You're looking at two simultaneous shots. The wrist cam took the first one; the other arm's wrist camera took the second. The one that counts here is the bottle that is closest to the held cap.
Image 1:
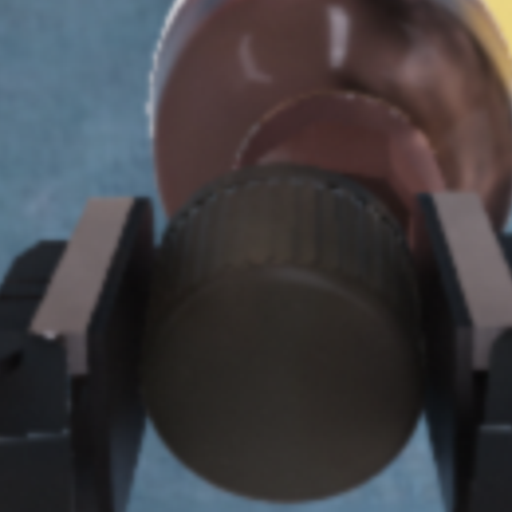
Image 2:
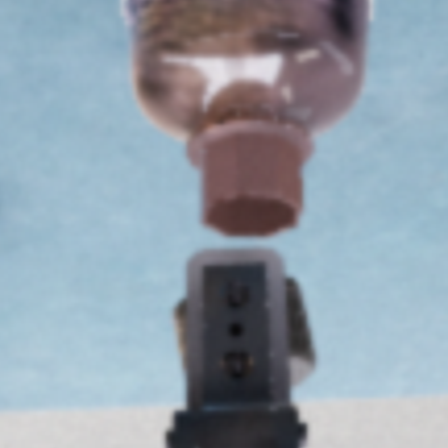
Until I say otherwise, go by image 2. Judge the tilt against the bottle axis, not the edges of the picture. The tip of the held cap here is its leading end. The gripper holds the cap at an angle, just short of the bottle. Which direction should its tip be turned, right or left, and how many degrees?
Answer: Right, 11 degrees

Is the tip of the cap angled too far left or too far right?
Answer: Too far left

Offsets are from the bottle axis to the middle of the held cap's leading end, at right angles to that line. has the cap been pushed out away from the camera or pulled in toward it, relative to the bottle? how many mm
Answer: pushed out away from the camera, 6.5 mm
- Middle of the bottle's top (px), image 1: (338, 250)
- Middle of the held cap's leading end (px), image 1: (285, 282)
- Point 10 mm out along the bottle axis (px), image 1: (340, 281)
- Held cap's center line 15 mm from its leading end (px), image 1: (284, 365)
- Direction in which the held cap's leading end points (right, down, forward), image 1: [0.01, -0.42, 0.91]
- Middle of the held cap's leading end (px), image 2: (236, 303)
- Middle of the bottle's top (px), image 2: (251, 216)
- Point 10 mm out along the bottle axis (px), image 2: (252, 254)
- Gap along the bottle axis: 19.2 mm
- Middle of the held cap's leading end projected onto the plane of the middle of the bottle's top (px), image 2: (235, 229)
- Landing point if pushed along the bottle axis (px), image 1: (287, 221)
